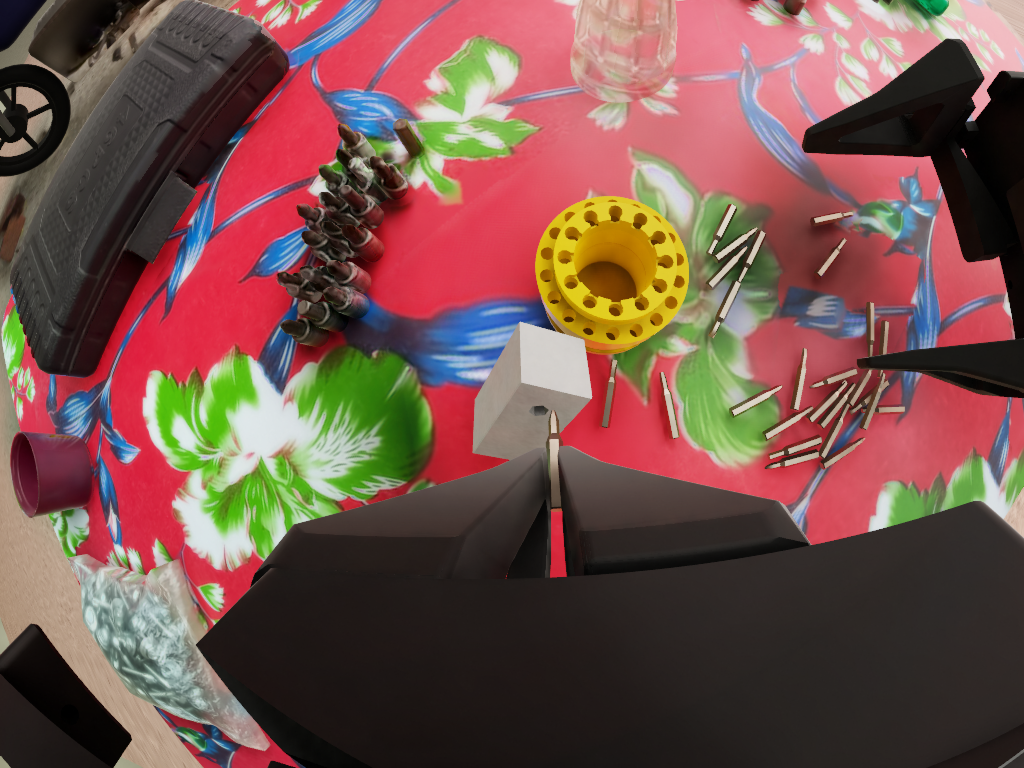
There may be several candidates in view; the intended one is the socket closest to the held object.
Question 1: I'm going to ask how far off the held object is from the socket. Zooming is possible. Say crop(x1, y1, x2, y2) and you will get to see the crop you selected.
crop(470, 330, 650, 510)
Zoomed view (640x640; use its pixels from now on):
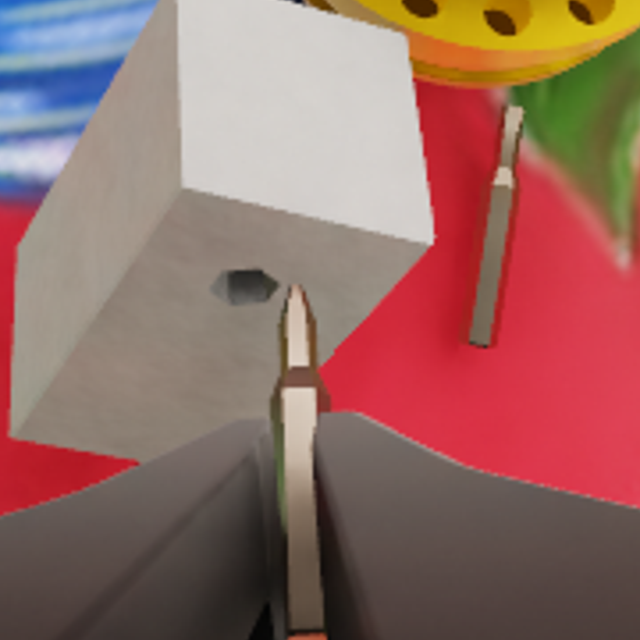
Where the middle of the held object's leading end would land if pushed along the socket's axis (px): [292, 235]
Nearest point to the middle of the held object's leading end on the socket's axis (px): [246, 337]
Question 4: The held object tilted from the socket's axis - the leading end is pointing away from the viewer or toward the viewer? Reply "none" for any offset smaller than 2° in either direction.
Toward
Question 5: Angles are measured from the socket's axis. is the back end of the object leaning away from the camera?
yes
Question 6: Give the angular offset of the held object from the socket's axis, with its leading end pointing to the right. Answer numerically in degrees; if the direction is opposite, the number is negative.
1
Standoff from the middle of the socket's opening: 0.47 cm
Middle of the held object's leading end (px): [295, 286]
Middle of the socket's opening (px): [244, 287]
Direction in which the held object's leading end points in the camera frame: [0.00, -0.87, 0.49]
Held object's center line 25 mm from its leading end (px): [307, 612]
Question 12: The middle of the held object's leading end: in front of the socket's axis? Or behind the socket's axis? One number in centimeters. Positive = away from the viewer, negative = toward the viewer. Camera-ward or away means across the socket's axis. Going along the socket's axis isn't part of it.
-0.68
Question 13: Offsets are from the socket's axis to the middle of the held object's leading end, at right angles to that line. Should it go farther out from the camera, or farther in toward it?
Farther out from the camera, 6.8 mm.
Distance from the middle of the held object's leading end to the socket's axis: 0.79 cm
